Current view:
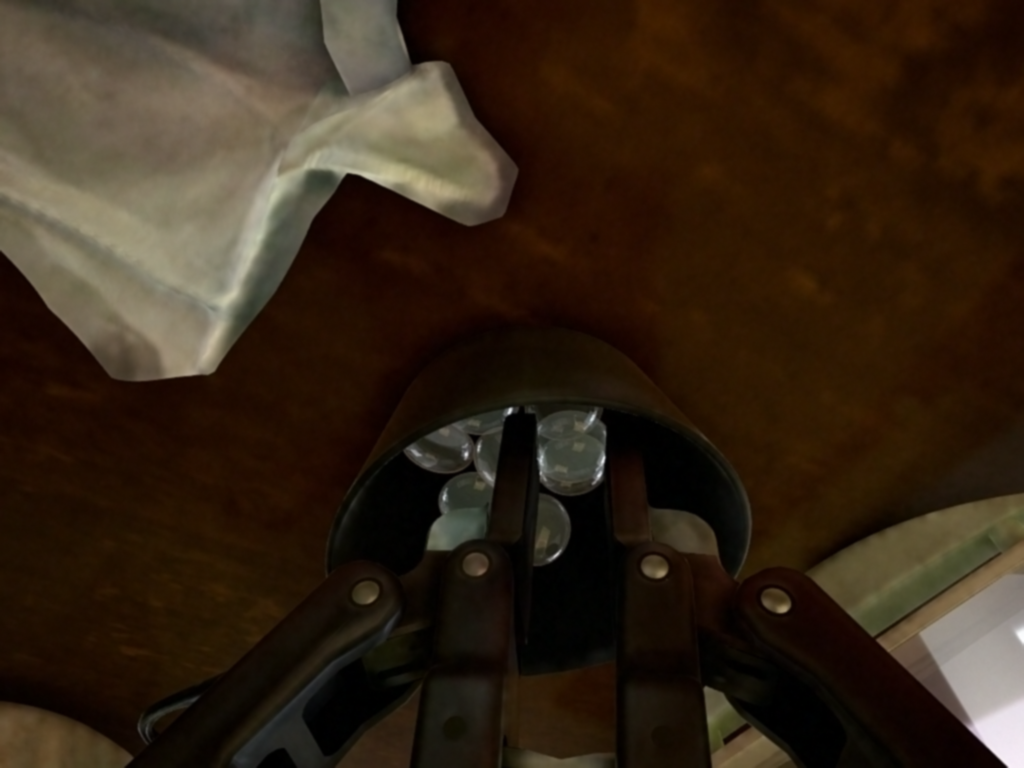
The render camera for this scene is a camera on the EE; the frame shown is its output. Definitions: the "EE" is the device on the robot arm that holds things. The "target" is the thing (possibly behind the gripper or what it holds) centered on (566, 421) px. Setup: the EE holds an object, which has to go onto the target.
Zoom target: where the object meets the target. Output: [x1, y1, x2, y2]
[500, 360, 640, 500]
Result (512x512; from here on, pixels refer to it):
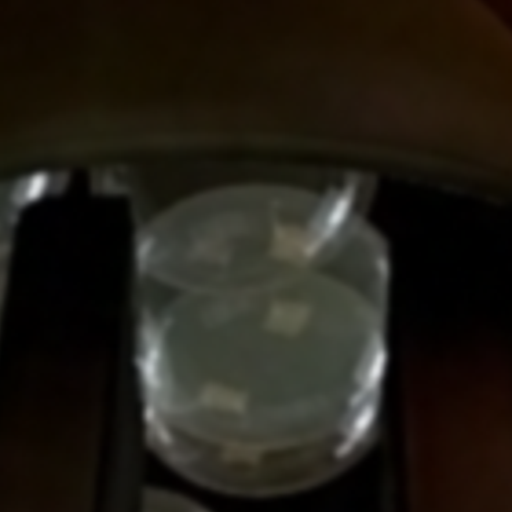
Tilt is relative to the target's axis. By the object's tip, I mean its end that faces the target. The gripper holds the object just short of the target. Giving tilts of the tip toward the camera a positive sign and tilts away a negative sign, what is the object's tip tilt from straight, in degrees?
-1.9°
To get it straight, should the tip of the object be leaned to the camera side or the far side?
Lean it 1.9° to the camera side.
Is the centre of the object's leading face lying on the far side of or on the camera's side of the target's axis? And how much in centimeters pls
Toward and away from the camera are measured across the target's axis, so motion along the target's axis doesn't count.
0.05 cm to the far side
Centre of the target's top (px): [243, 225]
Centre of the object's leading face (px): [260, 283]
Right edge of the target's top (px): [332, 209]
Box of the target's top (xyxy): [156, 154, 331, 291]
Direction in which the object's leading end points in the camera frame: [0.09, -0.58, 0.81]
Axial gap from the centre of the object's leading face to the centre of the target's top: 0.53 cm
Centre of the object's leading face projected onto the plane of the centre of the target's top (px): [250, 230]
